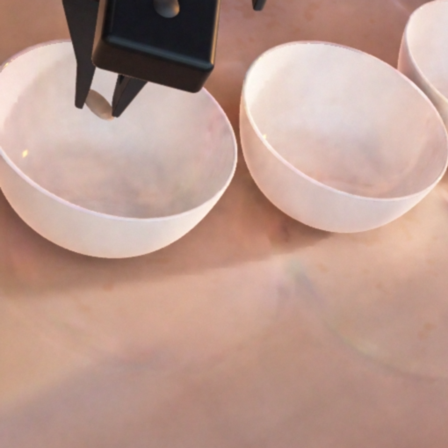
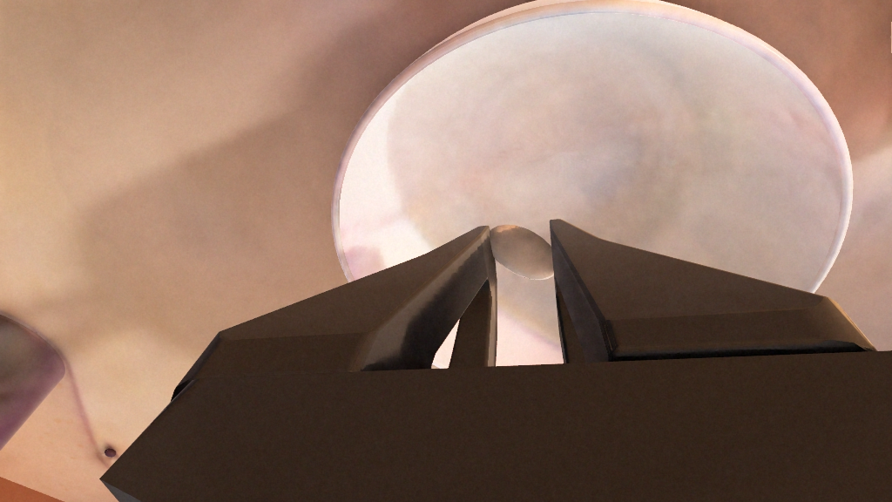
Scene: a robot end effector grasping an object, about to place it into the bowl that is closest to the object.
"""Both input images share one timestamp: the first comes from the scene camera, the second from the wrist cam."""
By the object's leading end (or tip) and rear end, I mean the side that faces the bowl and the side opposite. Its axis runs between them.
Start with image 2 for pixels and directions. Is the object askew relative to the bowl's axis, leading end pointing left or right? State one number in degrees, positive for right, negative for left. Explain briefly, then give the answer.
Leading end at (523, 250)
10 mm back along its center line: (527, 278)
If it were straight, that would be at (521, 279)
The difference has a component of 5.3 px right
At about 4.54 px/mm, that's 5.3 / 4.54 = 1.2 mm
Its rear end leans asin(1.2 / 10) = 7° that way, so its leading end points left
Final answer: -7
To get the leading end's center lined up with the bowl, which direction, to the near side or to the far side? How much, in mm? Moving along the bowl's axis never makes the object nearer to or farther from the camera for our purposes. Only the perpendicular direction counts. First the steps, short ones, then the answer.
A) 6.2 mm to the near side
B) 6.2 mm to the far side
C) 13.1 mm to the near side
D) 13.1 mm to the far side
Image 2: leading end at (523, 250), bowl at (566, 260)
Image 1: leading end at (97, 106), bowl at (116, 126)
Let g be the gap along the axis, d the offset away from image 2's camera, and s the offset to the right in image 2
s ≈ -10.2 mm
In image 2 it looks -3.0 mm out along the axis: 0.66 g + 0.75 d + 0.05 s = -3.0
In image 1 it looks 6.1 mm out along the axis: 0.73 g - 0.68 d + 0.05 s = 6.1
Solving: g = 3.3 mm, d = -6.2 mm
Final answer: B
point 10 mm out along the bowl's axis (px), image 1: (120, 111)
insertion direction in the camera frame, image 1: [-0.40, 0.58, 0.71]
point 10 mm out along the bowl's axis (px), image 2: (567, 289)
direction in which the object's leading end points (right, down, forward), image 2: [0.03, -0.63, 0.78]
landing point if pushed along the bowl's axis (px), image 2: (523, 241)
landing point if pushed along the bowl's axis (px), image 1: (96, 111)
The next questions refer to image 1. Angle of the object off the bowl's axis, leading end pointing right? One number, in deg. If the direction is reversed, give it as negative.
-7
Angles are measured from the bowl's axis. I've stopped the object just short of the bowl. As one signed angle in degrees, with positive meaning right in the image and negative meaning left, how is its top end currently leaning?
7°
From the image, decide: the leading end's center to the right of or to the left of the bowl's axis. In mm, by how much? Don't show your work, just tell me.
10.6 mm left
